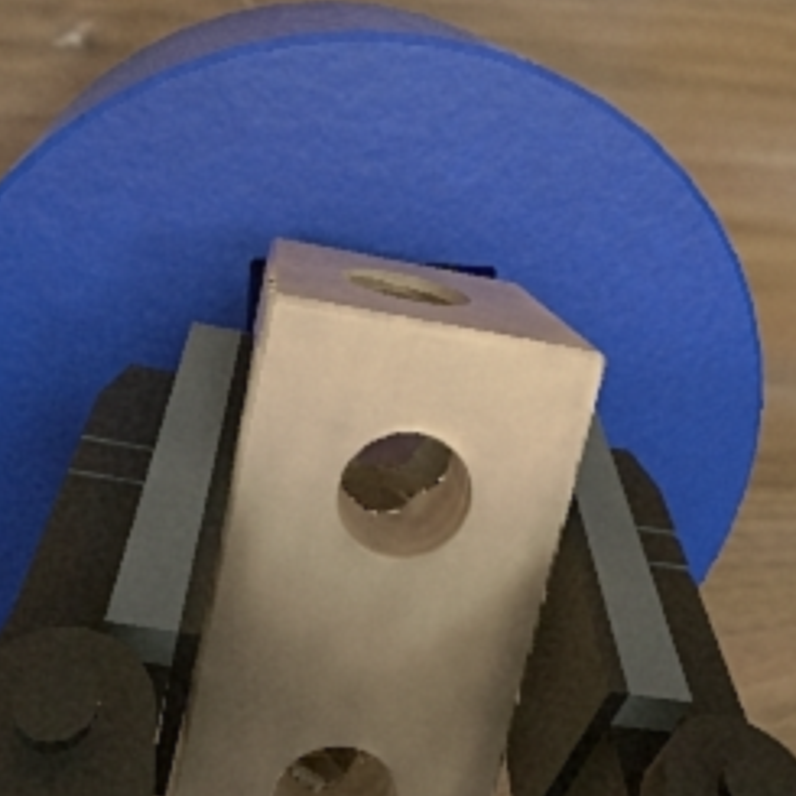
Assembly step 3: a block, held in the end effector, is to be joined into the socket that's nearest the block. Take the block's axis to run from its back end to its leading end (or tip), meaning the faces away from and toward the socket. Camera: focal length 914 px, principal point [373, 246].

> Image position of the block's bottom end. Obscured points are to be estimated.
[344, 504]
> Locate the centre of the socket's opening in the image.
[355, 474]
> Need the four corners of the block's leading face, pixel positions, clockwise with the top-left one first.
[272, 235], [519, 283], [409, 743], [177, 715]
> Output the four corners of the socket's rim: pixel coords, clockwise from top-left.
[249, 257], [497, 266], [442, 651], [230, 659]
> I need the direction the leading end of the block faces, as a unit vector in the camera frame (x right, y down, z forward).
[-0.10, -0.17, 0.98]
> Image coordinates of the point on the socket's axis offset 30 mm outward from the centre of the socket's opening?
[390, 630]
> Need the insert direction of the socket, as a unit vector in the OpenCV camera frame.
[-0.15, -0.34, 0.93]
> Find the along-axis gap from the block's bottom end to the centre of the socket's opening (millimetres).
16 mm
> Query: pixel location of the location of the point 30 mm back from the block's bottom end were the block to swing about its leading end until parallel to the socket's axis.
[383, 703]
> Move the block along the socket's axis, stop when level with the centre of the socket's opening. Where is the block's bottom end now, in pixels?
[331, 433]
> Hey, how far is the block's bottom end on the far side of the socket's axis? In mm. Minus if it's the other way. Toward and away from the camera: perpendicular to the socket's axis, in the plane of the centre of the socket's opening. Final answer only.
-7
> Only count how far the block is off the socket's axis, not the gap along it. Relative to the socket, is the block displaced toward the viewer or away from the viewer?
Toward the viewer
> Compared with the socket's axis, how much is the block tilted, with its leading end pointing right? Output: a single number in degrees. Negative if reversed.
1
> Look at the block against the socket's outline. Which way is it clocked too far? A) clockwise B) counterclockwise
A
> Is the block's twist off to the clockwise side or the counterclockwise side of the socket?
clockwise
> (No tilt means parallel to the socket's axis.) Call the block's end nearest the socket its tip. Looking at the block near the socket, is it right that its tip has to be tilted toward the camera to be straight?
Yes
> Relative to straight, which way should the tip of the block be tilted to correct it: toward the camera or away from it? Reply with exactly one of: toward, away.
toward
